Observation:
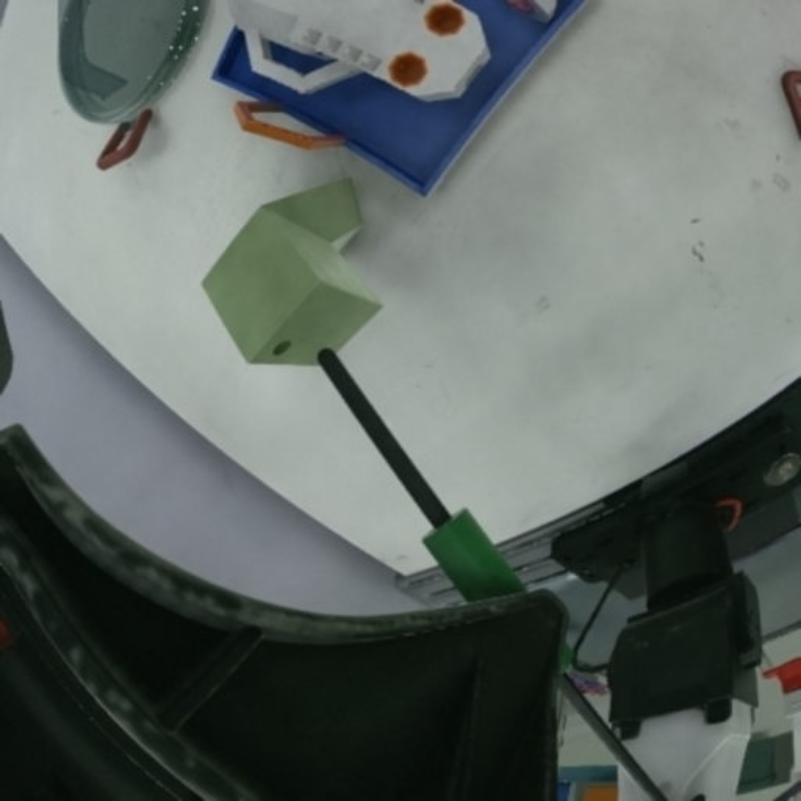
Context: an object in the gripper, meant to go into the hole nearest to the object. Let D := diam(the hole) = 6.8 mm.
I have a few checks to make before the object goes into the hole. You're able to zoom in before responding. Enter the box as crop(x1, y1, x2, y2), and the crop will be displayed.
crop(220, 260, 390, 430)
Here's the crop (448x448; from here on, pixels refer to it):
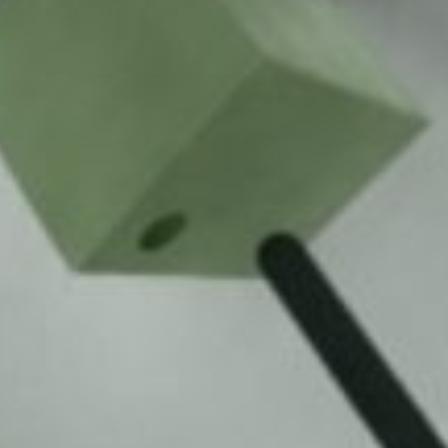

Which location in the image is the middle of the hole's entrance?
(163, 232)

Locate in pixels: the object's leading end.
(268, 238)

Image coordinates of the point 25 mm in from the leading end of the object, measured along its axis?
(387, 410)

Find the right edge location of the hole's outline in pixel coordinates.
(186, 215)

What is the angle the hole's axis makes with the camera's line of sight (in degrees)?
63 degrees

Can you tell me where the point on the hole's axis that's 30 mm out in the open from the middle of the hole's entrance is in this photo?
(302, 432)

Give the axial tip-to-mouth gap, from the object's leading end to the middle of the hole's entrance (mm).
9.2 mm

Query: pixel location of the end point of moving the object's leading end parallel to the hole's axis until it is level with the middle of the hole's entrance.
(226, 181)

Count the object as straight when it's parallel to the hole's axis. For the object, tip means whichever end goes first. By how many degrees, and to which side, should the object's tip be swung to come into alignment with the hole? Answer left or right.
2 degrees, left

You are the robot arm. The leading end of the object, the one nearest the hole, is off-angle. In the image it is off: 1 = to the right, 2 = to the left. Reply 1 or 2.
1

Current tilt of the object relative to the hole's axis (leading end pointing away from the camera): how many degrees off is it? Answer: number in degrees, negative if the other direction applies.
3

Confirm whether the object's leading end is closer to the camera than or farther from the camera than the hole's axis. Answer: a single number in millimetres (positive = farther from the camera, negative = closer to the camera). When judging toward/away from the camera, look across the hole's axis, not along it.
-1.2

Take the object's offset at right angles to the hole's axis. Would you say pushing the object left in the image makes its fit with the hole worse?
No
